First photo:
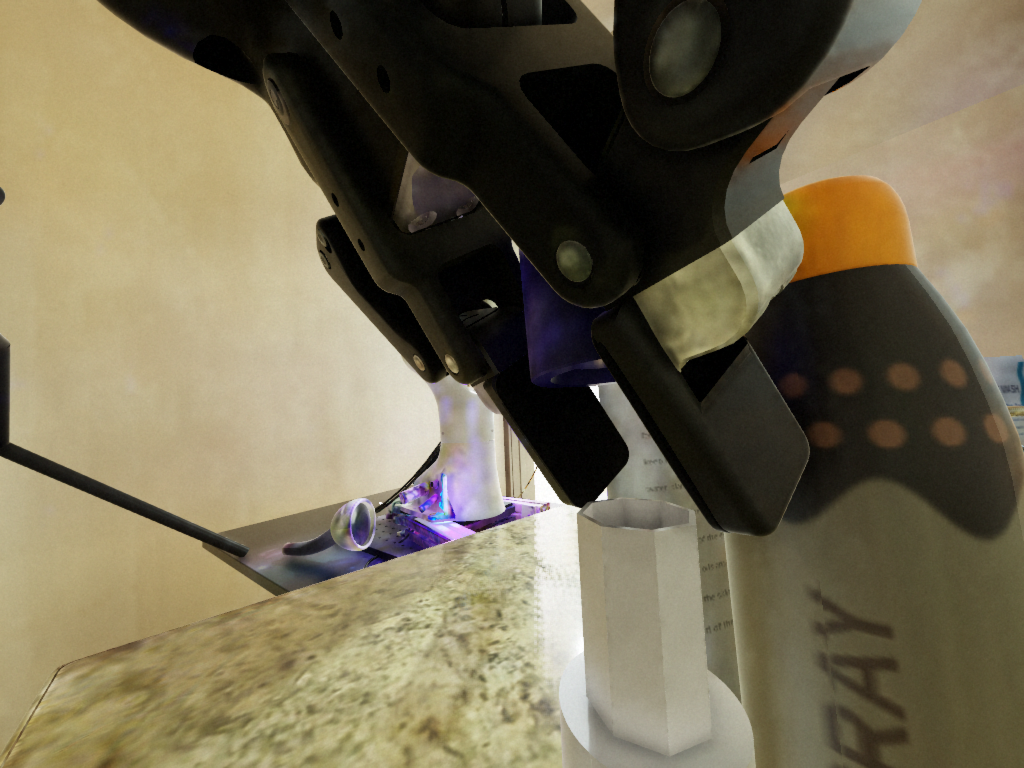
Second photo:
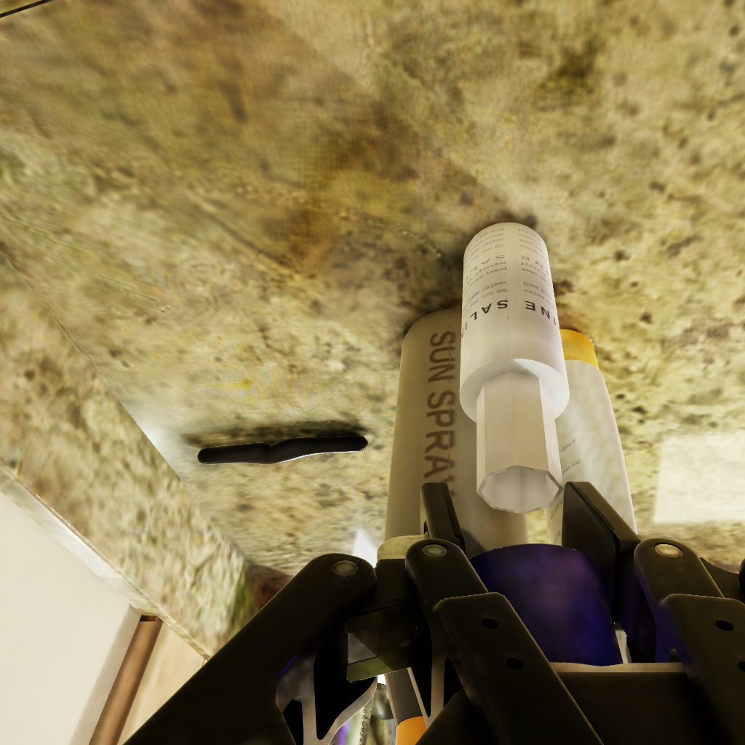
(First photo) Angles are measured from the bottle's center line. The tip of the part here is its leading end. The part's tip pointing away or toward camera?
toward
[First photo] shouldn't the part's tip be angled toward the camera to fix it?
no
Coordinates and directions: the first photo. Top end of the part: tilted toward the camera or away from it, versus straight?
Away
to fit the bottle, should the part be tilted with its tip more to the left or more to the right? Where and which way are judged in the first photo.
left
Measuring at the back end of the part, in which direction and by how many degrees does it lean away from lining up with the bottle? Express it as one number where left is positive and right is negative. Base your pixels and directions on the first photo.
+4.9°
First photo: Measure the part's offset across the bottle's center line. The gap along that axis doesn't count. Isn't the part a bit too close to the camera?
Yes
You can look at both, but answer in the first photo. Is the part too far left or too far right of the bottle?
left
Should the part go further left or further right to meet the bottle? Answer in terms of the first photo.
right
